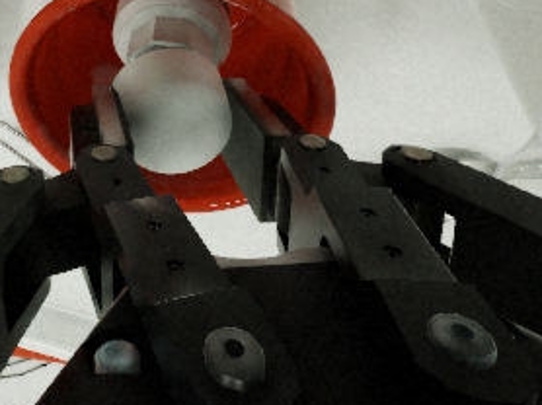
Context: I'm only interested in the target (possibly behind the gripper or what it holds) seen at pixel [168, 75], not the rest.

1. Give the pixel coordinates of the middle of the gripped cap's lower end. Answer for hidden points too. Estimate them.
(165, 96)
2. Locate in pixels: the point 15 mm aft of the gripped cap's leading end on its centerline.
(176, 132)
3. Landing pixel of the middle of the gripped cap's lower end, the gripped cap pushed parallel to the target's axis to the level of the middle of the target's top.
(168, 71)
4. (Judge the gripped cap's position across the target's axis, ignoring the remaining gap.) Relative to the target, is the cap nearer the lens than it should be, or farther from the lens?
Nearer
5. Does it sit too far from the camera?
No.
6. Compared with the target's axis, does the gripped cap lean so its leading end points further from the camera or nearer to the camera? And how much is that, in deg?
further, 7°
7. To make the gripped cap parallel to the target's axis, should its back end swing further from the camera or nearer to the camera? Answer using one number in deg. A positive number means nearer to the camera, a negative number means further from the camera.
-7
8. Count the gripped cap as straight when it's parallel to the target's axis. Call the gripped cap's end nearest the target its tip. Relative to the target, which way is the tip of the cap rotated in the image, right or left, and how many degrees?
Left, 14 degrees
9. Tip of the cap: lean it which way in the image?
Right
